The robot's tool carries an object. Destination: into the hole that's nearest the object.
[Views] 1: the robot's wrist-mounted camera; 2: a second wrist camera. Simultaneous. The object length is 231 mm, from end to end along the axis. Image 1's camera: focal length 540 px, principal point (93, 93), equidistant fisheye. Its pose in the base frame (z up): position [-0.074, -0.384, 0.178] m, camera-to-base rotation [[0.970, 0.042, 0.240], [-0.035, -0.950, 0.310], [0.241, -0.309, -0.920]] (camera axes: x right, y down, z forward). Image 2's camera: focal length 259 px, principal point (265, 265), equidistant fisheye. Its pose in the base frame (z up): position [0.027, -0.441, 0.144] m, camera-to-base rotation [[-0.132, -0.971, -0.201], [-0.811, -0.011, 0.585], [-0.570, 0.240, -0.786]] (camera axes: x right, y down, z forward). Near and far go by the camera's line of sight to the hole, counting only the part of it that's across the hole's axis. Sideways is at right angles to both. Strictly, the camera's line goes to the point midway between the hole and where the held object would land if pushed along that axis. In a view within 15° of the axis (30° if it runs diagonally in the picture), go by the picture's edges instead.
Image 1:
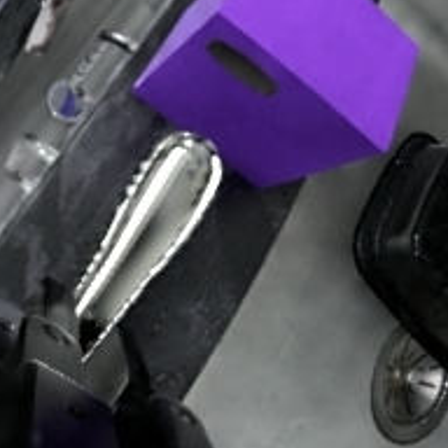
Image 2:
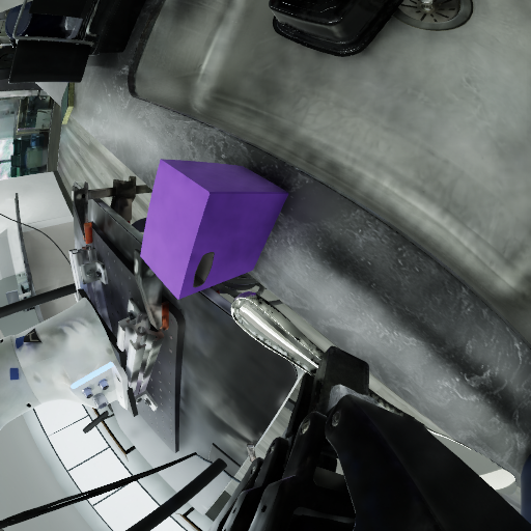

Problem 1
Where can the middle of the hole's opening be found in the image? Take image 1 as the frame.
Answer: (242, 68)
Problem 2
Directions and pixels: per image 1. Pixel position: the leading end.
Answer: (202, 139)
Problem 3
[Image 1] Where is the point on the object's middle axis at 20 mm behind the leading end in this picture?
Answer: (161, 204)
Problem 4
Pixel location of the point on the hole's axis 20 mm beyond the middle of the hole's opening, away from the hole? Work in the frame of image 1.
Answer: (210, 123)
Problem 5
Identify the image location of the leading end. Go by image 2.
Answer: (235, 299)
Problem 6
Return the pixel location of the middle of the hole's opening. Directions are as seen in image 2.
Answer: (203, 270)
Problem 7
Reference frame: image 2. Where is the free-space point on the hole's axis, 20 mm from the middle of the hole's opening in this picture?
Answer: (228, 293)
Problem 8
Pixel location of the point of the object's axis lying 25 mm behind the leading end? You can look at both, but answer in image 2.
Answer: (274, 331)
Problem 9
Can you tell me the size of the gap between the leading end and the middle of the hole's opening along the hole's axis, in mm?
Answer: 25.3
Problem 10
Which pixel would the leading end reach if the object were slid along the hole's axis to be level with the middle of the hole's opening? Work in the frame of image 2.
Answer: (203, 270)
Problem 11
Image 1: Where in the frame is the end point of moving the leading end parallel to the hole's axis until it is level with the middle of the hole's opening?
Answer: (243, 68)
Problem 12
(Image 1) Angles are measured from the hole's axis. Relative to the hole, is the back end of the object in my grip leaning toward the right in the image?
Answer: No
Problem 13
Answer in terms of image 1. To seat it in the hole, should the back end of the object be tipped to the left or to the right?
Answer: right
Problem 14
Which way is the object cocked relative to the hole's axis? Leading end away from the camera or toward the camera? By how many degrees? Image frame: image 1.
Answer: 4.0° toward
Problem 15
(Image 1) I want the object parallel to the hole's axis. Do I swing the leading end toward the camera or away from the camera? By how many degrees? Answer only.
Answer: 4.0° away
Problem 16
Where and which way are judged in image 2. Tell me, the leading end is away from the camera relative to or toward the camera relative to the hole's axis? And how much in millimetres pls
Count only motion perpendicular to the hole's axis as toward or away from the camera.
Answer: 0.4 mm toward
